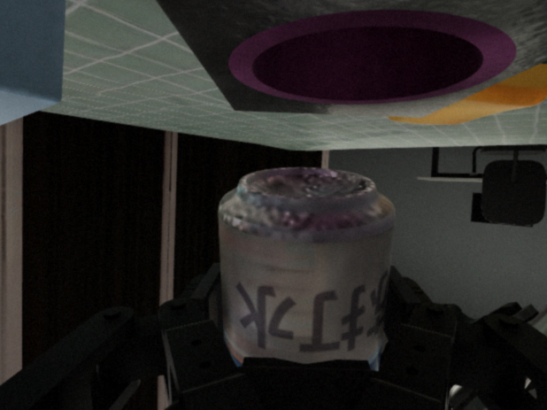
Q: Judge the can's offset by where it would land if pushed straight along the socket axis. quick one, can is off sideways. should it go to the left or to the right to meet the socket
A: to the right
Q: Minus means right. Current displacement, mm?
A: 16.1 mm
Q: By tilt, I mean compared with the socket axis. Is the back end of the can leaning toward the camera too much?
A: No
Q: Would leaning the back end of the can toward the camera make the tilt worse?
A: No
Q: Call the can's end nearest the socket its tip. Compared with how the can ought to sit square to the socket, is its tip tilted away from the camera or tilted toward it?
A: Toward it
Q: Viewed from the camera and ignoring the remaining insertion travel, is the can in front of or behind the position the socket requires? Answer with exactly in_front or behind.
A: behind
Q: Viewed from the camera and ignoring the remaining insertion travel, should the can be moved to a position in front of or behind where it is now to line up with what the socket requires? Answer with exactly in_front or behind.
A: in_front
